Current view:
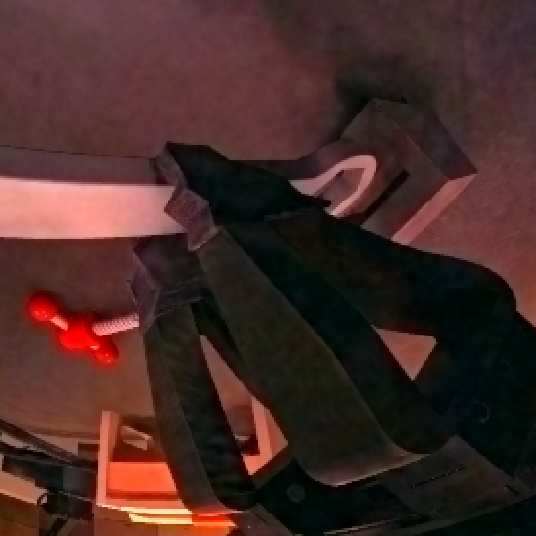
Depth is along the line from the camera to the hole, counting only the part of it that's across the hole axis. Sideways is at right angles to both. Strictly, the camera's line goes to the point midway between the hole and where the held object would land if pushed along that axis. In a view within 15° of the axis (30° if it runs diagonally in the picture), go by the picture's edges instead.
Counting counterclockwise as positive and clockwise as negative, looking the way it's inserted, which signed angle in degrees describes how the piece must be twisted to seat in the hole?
-4.0°
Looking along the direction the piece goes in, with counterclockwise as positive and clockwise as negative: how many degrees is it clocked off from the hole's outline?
4.0°
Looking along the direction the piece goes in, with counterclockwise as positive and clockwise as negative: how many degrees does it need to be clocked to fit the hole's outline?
-4.0°
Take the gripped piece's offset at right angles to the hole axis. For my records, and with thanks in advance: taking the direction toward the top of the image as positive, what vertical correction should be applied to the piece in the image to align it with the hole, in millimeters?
-7.6 mm
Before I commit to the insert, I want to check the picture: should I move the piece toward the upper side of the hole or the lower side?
Move it toward the lower side in the picture.
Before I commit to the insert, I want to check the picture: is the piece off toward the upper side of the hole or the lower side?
It's off toward the upper side in the picture.
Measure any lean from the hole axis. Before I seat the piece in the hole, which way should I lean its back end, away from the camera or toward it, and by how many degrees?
Toward the camera, by 2.7 degrees.
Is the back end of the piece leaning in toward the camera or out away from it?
away
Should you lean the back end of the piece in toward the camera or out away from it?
toward
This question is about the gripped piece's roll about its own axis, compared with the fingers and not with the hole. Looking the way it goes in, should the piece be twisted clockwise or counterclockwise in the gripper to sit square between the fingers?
It should be twisted clockwise in the gripper.
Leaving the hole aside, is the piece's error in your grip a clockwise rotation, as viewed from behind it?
No
